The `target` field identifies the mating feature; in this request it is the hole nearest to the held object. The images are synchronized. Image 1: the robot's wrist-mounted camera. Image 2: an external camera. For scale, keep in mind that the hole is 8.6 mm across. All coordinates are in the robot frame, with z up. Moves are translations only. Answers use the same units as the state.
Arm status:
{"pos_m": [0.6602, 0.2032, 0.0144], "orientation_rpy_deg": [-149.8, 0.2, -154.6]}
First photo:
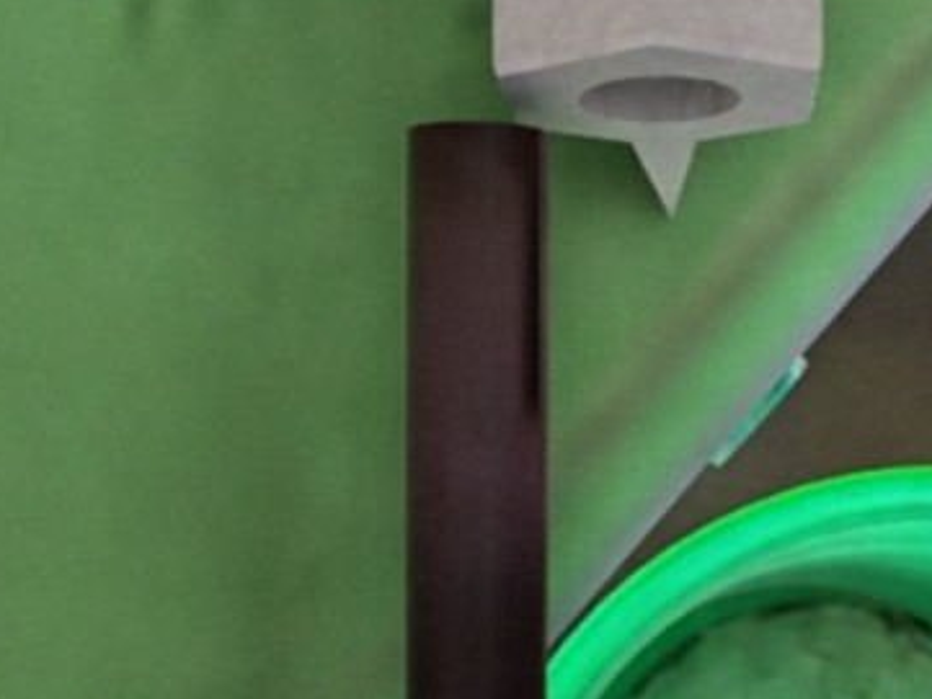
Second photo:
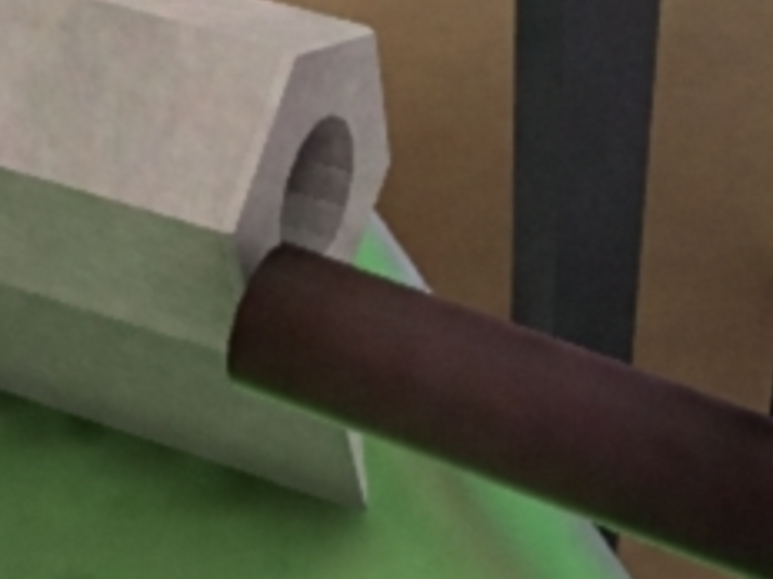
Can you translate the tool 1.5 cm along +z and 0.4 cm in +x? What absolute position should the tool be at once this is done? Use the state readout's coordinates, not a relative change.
[0.6642, 0.2032, 0.0294]
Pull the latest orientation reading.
[-149.8, 0.2, -154.6]
